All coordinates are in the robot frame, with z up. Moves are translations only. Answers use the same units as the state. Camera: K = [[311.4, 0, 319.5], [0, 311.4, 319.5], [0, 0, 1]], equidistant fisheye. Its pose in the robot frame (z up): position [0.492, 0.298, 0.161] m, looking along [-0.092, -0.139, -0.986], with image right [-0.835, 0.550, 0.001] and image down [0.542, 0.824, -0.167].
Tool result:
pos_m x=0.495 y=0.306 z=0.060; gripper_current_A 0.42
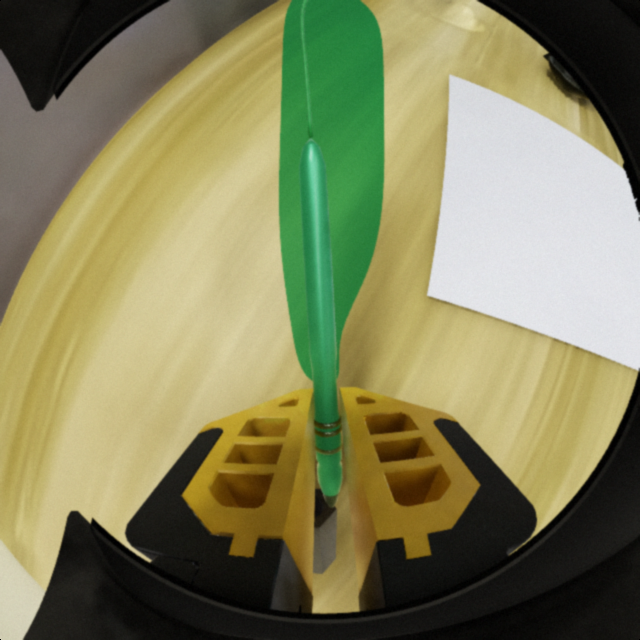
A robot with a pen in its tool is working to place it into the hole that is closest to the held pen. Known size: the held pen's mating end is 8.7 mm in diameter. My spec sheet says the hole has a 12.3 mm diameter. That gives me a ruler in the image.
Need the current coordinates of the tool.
x=0.495 y=0.306 z=0.060
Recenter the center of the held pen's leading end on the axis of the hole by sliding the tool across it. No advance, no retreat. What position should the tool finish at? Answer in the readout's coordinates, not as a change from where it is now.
x=0.502 y=0.300 z=0.058
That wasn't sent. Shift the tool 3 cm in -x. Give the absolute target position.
x=0.465 y=0.306 z=0.060
